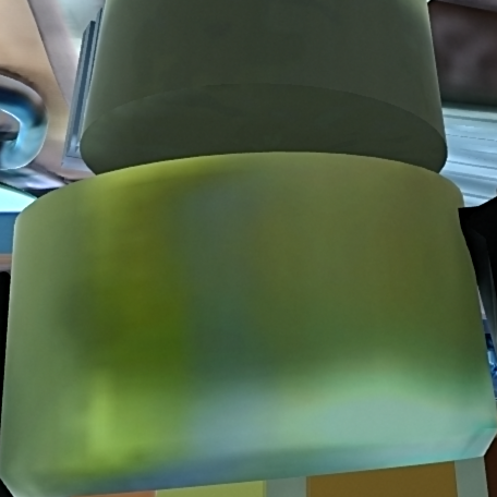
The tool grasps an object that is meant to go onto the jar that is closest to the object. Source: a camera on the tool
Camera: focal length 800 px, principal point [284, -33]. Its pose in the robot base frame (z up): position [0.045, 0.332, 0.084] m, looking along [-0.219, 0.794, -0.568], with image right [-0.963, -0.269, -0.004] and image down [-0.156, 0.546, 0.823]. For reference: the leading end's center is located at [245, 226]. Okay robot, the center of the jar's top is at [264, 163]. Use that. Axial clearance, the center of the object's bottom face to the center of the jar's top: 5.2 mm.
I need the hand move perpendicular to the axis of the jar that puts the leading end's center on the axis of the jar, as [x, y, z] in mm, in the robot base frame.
[-0.6, -5.3, 0.0]
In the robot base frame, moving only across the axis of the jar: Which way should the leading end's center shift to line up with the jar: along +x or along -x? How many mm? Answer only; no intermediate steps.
-x, 0.6 mm
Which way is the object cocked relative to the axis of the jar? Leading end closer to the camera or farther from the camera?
Closer
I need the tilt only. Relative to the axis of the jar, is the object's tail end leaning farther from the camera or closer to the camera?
Farther
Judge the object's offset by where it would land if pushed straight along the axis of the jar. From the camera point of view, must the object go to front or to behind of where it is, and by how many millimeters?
To front, 5.0 mm
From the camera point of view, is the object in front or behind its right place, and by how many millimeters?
Behind, 5.0 mm
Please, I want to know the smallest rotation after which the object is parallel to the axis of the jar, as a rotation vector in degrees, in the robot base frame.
[2, 5, 0]
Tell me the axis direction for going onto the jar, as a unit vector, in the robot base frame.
[0.00, 0.00, -1.00]
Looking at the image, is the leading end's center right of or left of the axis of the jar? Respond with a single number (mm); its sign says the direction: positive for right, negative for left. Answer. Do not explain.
-1.8
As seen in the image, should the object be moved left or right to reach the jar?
Right
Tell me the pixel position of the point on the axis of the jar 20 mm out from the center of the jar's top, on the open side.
[260, 371]
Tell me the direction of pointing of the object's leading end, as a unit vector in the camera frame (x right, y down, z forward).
[-0.08, -0.85, 0.52]
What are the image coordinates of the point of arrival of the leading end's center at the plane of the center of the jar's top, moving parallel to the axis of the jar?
[247, 179]
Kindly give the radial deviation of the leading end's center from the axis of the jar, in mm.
5.3 mm
